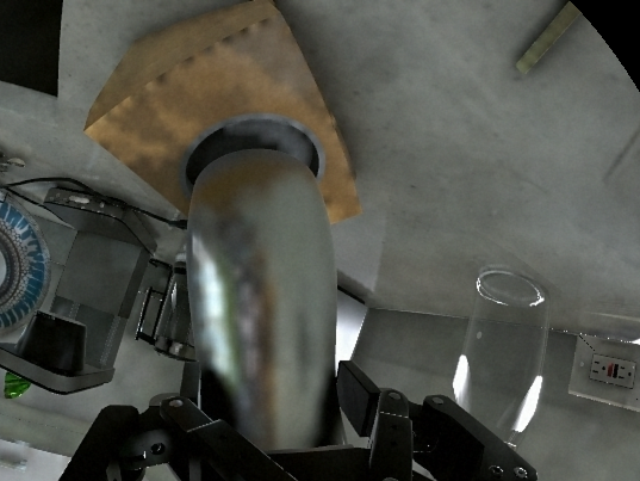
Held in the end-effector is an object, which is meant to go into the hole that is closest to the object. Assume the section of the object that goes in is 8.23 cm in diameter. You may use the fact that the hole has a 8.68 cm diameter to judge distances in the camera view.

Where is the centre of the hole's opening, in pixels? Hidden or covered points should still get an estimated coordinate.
(253, 174)
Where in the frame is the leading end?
(255, 190)
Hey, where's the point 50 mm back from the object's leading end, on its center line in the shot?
(260, 256)
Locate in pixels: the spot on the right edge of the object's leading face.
(314, 183)
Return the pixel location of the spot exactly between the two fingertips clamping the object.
(267, 374)
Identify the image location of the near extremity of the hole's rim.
(238, 121)
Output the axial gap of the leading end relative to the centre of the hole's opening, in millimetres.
6.7 mm
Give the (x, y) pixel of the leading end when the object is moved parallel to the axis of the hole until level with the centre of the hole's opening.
(253, 183)
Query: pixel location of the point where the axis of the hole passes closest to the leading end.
(255, 181)
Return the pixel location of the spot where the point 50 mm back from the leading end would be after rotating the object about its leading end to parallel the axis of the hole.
(270, 251)
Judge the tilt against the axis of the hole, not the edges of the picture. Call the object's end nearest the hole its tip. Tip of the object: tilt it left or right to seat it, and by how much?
Left by 7°
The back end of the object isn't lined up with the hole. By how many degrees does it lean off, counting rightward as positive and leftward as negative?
-7°
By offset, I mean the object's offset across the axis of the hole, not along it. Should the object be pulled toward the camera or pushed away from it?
pulled
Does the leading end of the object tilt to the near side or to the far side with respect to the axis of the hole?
near side
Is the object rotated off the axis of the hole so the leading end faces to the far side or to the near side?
near side
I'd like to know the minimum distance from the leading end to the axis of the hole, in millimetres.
8.1 mm
